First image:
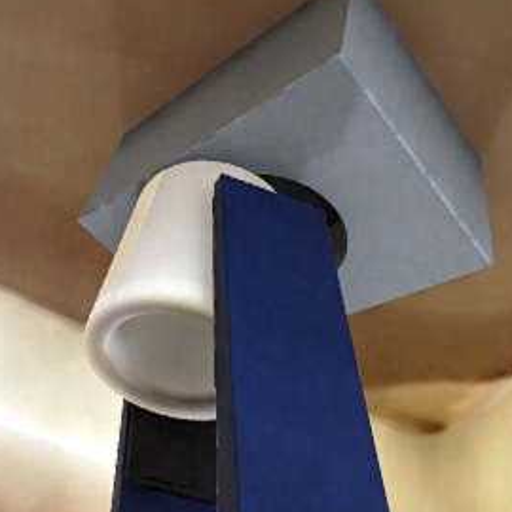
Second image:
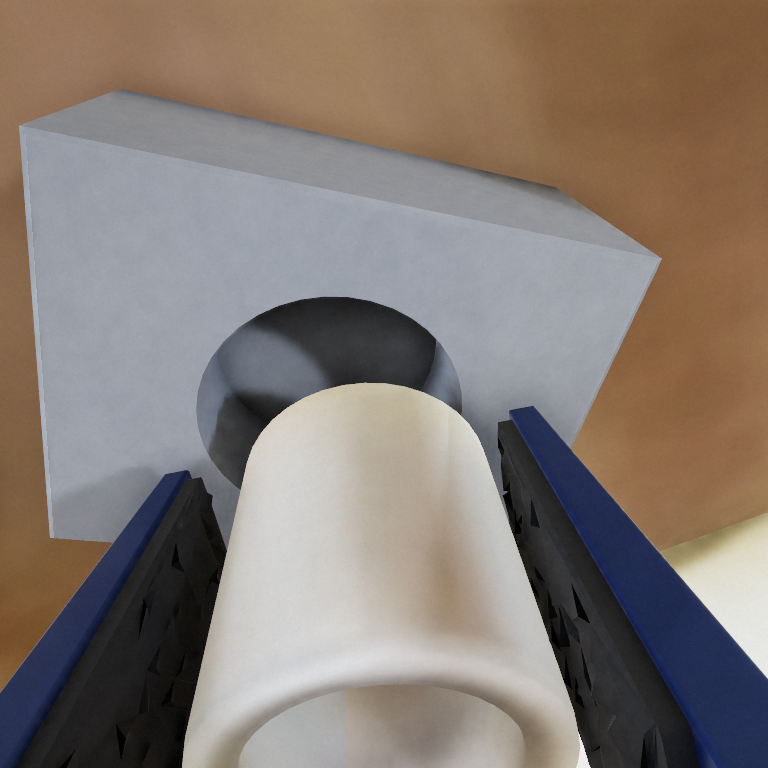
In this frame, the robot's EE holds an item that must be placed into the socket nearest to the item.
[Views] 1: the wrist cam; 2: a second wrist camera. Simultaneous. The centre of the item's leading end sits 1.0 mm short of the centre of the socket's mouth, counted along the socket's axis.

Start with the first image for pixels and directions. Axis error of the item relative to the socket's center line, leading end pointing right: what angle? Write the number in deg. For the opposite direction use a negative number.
-2

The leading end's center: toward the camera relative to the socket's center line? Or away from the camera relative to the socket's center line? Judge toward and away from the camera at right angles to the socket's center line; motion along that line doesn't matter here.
Toward

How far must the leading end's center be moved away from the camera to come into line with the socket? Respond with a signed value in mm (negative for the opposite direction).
+1.2

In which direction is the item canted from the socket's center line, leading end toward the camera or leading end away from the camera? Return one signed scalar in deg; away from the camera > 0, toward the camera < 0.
+2

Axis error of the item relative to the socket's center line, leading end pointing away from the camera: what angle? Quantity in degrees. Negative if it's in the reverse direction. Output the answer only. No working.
+2
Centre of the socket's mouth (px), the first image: (264,240)
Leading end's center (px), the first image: (212,225)
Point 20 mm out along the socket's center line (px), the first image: (252,293)
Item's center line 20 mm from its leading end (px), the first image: (198,276)
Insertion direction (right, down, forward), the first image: [0.25, -0.71, 0.66]
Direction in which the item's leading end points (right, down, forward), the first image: [0.22, -0.70, 0.69]
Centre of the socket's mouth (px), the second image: (332,418)
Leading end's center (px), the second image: (367,483)
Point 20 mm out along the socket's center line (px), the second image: (337,503)
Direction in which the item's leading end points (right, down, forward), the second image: [-0.06, -0.51, 0.86]
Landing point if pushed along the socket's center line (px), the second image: (366,479)
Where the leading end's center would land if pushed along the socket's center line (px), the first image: (213,222)
